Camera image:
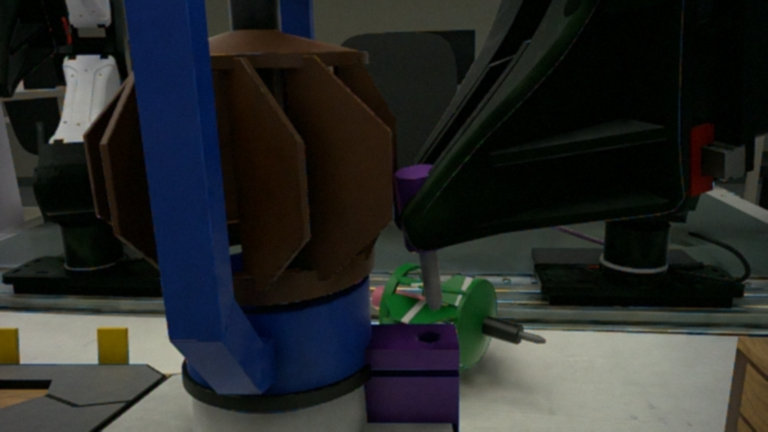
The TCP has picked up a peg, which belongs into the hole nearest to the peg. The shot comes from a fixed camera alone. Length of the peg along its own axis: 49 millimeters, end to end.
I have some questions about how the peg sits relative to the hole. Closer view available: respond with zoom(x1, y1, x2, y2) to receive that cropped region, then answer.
zoom(370, 220, 530, 380)
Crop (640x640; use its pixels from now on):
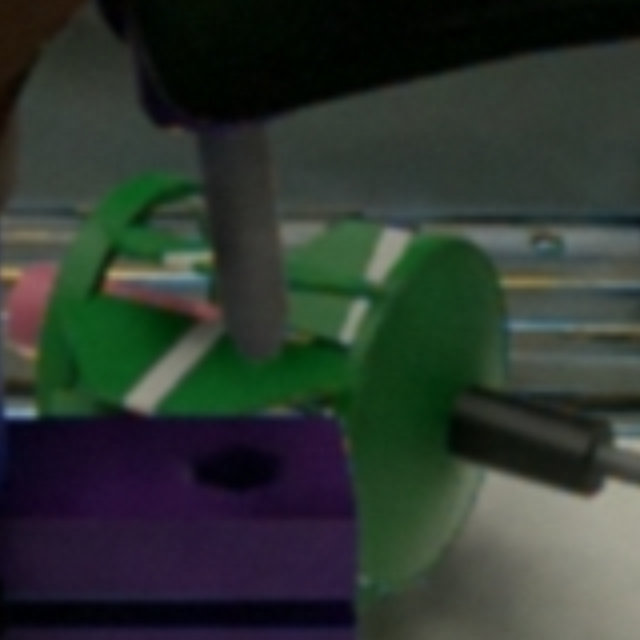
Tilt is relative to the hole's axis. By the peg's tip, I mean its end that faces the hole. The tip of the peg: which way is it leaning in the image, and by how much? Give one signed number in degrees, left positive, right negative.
-6°
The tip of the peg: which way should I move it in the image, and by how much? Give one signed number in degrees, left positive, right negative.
6°
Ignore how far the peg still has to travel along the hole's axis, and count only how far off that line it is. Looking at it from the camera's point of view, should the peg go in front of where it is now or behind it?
behind
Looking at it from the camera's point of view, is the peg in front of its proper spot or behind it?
front
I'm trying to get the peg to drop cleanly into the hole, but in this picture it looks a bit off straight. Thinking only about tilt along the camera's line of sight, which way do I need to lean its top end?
Away from the camera
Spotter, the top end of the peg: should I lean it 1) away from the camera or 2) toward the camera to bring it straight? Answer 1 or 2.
1
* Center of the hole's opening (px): (234, 464)
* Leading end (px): (260, 354)
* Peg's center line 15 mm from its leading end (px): (240, 196)
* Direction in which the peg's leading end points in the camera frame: [0.14, 0.93, 0.34]
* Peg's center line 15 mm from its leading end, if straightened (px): (260, 187)
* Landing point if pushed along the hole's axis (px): (261, 473)
